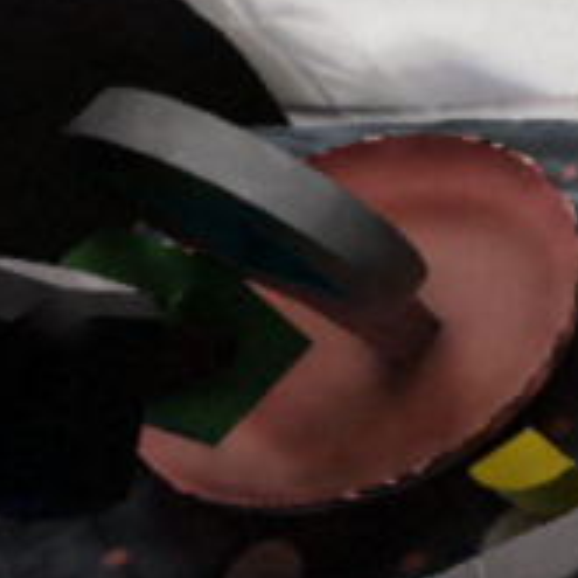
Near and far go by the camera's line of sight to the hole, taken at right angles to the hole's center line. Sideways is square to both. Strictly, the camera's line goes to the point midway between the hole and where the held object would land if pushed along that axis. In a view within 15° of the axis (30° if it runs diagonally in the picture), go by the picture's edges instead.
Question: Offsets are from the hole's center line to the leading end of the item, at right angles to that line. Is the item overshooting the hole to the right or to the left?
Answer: right

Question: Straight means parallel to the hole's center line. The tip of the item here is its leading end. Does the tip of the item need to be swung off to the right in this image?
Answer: No.

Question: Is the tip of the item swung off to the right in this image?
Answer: Yes.

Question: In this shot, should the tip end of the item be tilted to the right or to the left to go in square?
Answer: It should be tilted to the left.

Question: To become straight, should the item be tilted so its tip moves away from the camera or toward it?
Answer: It should be tilted so its tip moves toward the camera.

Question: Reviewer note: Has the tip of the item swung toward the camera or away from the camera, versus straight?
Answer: The tip has swung 3° away from the camera.
